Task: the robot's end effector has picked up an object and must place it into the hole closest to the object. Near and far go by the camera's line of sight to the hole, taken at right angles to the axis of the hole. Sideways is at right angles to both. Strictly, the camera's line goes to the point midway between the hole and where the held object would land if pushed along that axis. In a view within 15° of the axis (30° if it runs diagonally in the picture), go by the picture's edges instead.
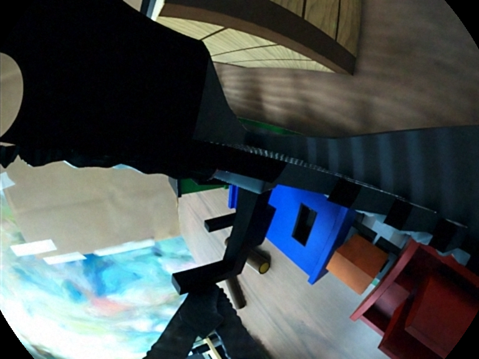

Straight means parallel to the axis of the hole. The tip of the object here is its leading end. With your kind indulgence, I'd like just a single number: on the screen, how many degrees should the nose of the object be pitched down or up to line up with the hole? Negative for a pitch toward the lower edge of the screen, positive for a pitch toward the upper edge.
+3°
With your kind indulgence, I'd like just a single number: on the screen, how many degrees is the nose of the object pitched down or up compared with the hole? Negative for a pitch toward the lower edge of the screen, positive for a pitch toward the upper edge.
-3°
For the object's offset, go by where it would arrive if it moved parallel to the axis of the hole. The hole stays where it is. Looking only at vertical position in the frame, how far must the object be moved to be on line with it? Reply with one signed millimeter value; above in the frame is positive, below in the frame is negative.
-9.0 mm
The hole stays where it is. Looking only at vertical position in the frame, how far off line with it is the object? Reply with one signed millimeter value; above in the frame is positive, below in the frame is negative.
+9.0 mm
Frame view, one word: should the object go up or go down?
down
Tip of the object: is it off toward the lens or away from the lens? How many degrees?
Away from the lens, 14°
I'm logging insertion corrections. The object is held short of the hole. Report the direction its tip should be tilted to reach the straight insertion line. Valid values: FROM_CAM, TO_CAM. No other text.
TO_CAM
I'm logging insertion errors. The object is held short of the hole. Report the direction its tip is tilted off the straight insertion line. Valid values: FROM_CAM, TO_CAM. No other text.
FROM_CAM
